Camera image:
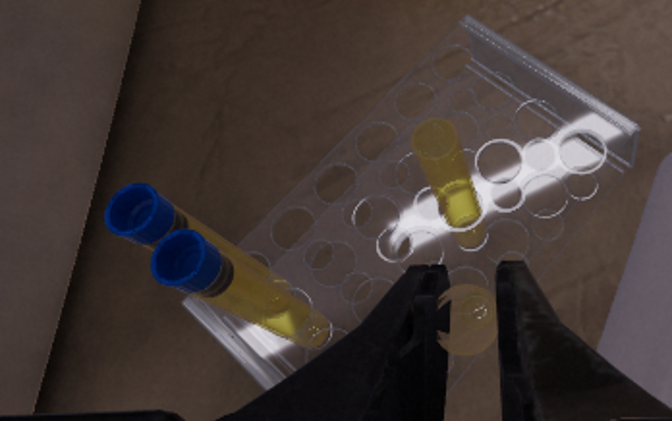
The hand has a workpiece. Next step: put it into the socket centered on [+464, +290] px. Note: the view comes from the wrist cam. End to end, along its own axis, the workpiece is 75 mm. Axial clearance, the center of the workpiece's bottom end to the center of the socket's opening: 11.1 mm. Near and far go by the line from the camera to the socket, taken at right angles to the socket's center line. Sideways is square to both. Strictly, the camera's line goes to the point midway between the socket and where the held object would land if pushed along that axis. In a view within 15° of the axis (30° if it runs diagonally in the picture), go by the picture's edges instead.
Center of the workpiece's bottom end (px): (478, 310)
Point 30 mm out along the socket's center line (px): (449, 258)
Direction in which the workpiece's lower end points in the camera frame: [0.00, 0.24, 0.97]
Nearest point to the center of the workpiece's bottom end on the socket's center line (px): (459, 279)
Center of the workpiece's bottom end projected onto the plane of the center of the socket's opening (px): (483, 319)
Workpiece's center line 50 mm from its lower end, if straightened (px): (452, 251)
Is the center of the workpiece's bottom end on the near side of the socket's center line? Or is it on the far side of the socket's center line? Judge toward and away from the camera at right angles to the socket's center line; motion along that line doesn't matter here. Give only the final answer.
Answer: Near side
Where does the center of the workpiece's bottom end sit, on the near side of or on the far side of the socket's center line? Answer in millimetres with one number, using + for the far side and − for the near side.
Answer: -10.1
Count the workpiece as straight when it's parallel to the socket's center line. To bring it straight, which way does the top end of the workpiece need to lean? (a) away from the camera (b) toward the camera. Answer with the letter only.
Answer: a
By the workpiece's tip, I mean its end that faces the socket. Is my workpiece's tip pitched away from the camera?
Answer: Yes.
